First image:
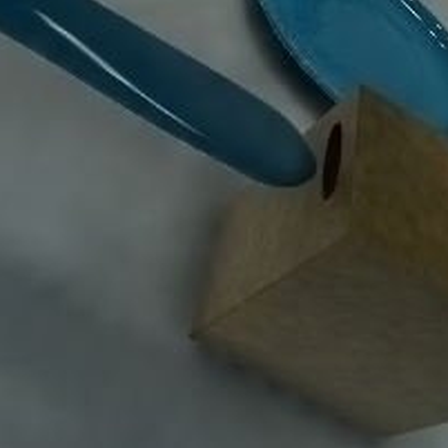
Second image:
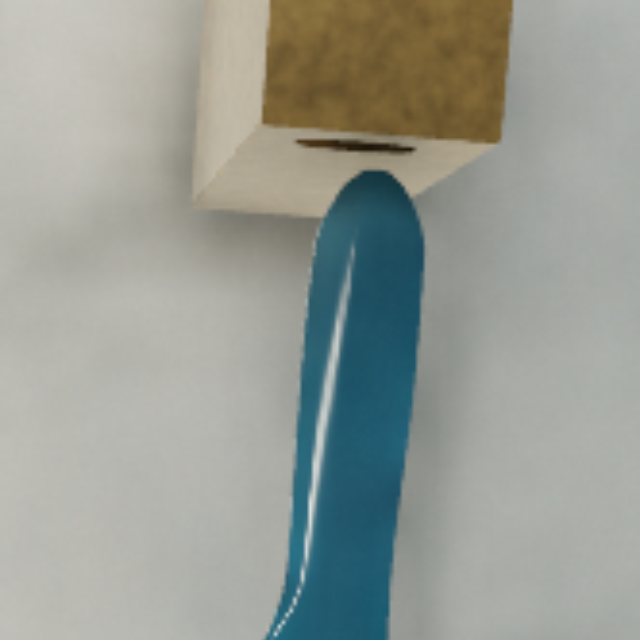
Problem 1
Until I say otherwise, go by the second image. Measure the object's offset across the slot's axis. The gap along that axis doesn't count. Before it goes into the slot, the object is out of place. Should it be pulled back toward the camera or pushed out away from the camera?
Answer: Pulled back

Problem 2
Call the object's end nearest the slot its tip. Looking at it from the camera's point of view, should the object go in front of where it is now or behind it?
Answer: front

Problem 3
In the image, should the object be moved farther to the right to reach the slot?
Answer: No

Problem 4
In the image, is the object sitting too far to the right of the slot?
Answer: Yes
